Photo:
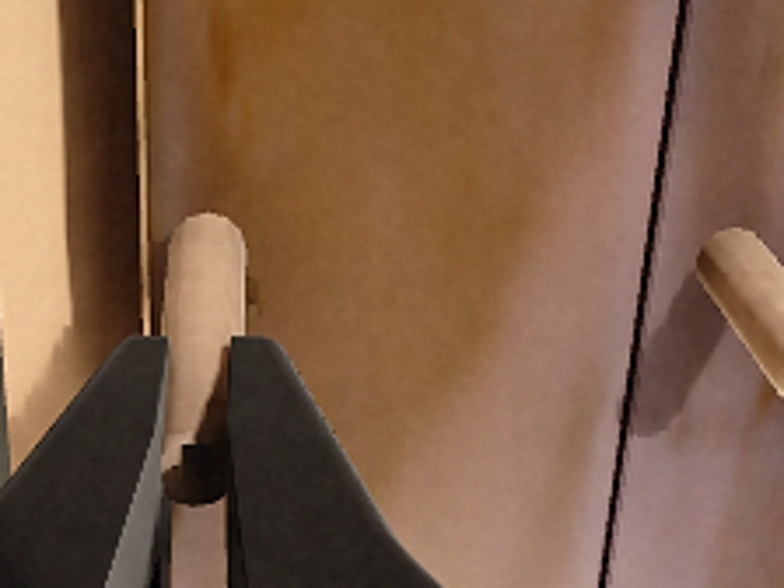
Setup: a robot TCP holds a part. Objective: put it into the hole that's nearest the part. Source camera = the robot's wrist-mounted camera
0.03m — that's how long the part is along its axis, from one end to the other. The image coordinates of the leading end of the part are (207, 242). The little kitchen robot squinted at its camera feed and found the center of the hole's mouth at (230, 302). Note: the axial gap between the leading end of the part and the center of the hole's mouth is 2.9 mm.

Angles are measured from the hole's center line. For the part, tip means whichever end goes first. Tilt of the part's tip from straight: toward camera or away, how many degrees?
Toward, 2°
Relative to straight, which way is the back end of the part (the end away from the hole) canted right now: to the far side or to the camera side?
Far side
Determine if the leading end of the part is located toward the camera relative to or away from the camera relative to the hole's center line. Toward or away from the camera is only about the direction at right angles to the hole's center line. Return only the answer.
toward
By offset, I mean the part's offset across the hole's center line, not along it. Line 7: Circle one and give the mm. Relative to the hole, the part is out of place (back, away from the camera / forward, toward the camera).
Forward, toward the camera, 6.8 mm
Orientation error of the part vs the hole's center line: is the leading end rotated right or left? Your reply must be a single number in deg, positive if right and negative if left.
6
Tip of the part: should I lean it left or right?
Left.
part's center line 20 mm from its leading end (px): (199, 386)
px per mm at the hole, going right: 12.8
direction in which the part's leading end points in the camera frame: [-0.01, -0.54, 0.84]
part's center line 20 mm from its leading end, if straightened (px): (228, 373)
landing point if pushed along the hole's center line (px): (205, 226)
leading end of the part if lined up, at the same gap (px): (233, 319)
